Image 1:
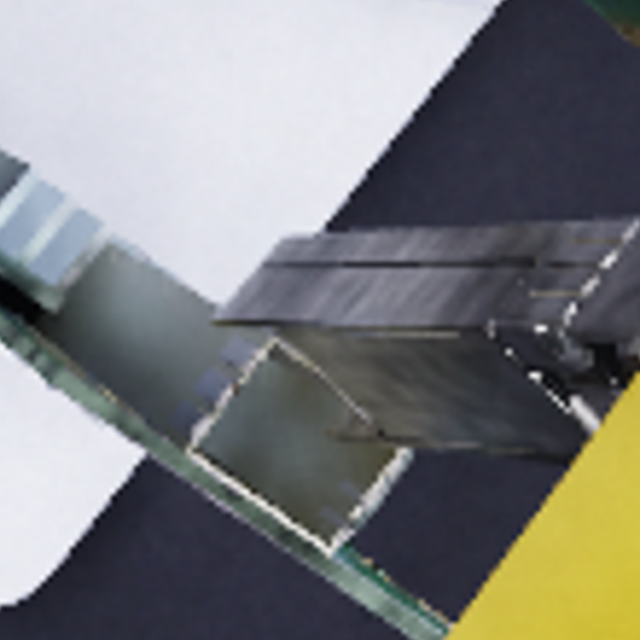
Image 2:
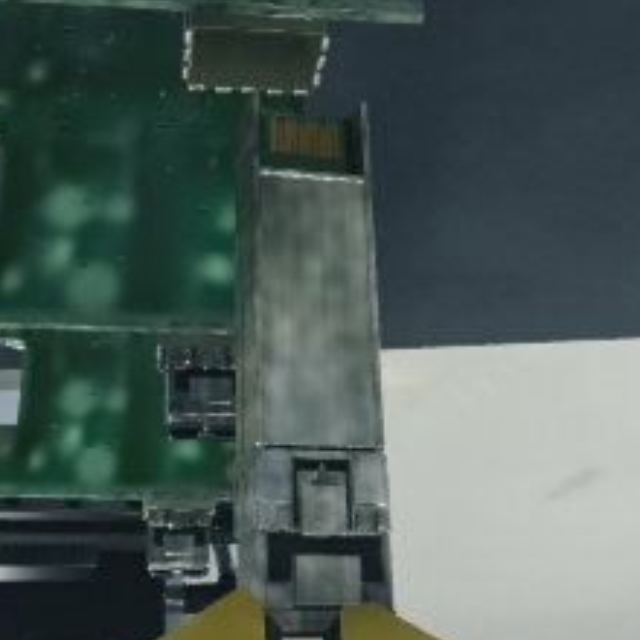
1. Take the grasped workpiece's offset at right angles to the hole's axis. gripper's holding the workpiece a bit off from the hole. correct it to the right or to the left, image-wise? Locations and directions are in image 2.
to the left

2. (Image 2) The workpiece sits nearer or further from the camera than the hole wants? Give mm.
Further, 7.0 mm.

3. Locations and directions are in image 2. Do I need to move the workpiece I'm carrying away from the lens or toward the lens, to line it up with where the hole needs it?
I need to move it toward the lens.

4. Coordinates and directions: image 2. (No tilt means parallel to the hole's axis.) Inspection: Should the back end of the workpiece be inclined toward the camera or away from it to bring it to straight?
The back end should be inclined 11.2° toward the camera.

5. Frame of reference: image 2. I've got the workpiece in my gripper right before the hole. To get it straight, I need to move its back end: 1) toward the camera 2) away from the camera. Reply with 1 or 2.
1

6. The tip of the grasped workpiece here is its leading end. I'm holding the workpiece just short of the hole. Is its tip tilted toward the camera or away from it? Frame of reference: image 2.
Toward the camera.

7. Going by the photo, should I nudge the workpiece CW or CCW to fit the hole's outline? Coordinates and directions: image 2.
Nudge it 7.6° CCW.

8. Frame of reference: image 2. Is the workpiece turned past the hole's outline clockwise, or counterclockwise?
clockwise

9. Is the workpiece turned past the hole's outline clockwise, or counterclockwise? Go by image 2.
clockwise
